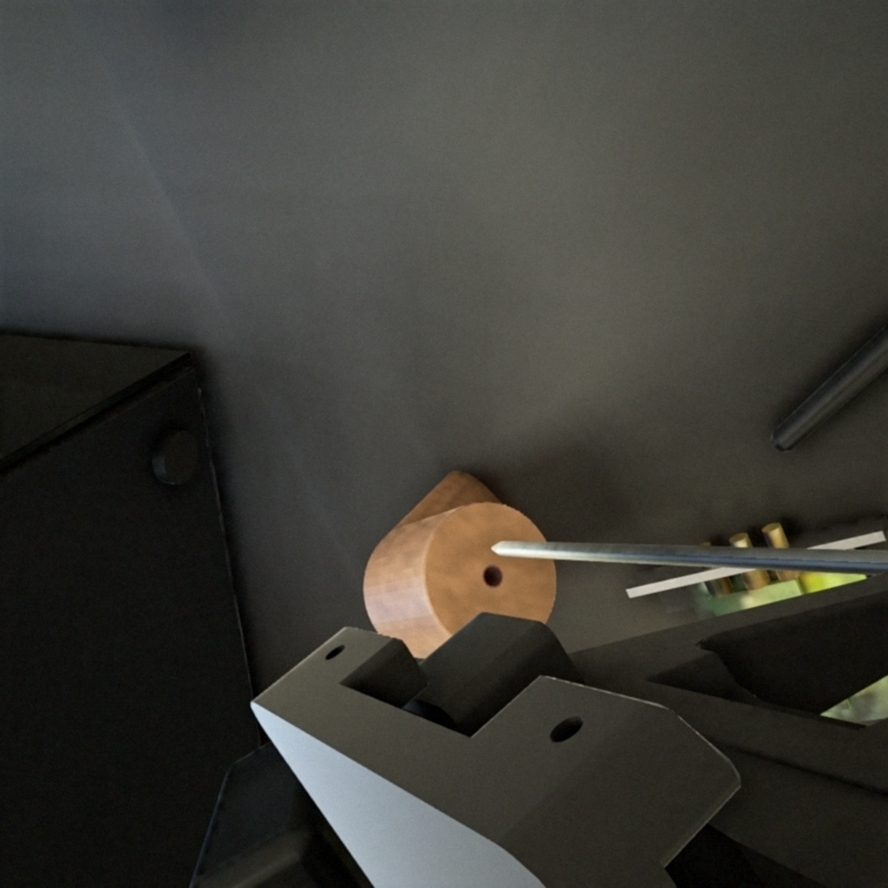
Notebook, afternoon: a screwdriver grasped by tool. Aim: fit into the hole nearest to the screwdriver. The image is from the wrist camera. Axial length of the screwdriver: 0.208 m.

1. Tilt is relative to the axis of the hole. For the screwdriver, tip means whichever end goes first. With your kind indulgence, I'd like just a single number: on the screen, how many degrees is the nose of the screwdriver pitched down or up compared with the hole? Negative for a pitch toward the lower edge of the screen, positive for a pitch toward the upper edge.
+8°

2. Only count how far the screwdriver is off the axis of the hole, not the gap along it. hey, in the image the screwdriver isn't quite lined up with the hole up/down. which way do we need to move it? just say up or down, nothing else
down

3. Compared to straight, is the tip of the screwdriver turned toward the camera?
No

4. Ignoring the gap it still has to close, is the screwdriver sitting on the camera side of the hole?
Yes

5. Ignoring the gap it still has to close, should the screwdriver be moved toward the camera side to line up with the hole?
No
